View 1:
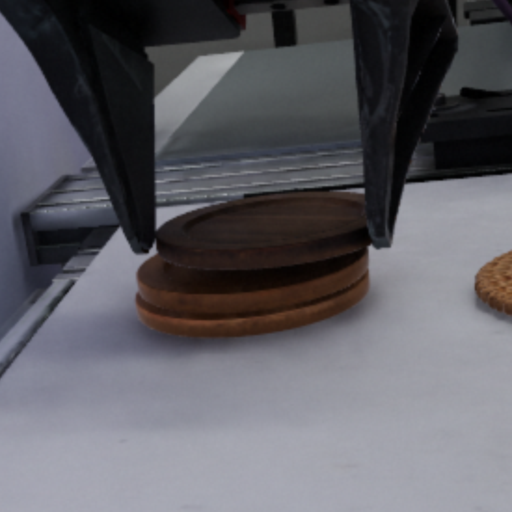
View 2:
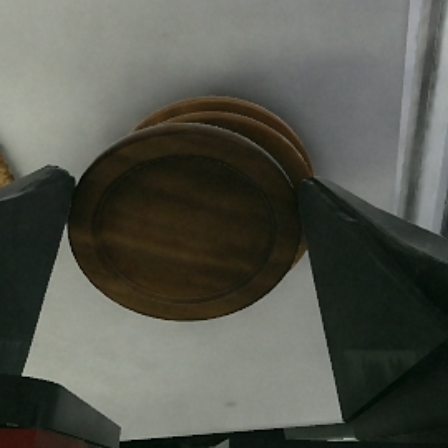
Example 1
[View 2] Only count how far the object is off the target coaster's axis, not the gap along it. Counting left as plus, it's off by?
11.0 mm
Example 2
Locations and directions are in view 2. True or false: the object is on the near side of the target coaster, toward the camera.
True
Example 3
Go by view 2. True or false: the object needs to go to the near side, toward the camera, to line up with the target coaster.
False
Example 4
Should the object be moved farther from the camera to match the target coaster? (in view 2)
Yes
